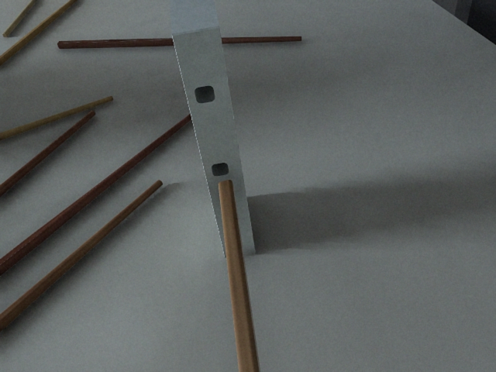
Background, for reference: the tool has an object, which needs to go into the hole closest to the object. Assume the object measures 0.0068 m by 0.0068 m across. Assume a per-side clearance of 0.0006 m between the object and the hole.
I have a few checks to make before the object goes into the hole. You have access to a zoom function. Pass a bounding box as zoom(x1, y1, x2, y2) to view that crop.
zoom(160, 140, 260, 240)
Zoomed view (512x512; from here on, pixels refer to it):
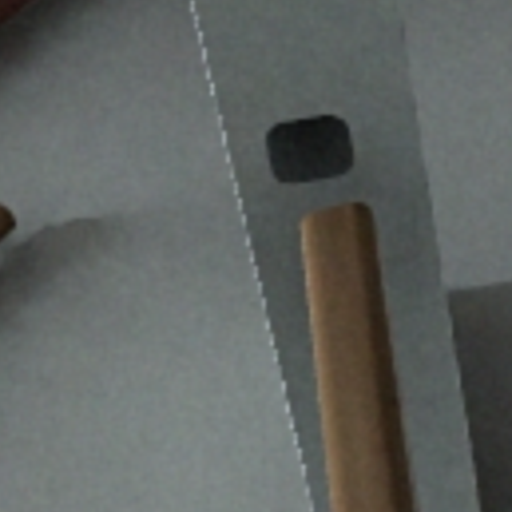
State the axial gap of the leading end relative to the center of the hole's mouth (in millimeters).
7.1 mm
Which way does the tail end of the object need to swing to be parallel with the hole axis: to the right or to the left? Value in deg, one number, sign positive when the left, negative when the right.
-0.8
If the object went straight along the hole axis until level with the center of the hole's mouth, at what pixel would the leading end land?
[332, 174]
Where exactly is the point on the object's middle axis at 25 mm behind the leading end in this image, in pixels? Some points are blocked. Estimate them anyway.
[366, 430]
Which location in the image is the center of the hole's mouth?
[310, 149]
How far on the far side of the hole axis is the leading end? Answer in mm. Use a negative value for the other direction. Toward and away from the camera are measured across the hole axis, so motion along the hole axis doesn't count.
3.5
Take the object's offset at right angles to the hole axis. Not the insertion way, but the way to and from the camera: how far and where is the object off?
3.5 mm too far from the camera
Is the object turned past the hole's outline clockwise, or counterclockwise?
counterclockwise
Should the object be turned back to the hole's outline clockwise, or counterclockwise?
clockwise
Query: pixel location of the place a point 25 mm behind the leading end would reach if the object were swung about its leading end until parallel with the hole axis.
[370, 428]
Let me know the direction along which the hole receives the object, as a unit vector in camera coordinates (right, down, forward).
[-0.13, -0.69, 0.71]
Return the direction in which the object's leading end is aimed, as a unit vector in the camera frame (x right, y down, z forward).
[-0.12, -0.70, 0.71]
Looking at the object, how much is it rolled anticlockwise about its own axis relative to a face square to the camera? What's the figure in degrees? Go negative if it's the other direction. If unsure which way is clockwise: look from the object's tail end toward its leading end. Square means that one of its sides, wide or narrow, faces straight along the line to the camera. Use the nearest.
9.3
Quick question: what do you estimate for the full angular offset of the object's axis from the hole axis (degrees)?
0.9 degrees
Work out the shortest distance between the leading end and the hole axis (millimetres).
3.9 mm
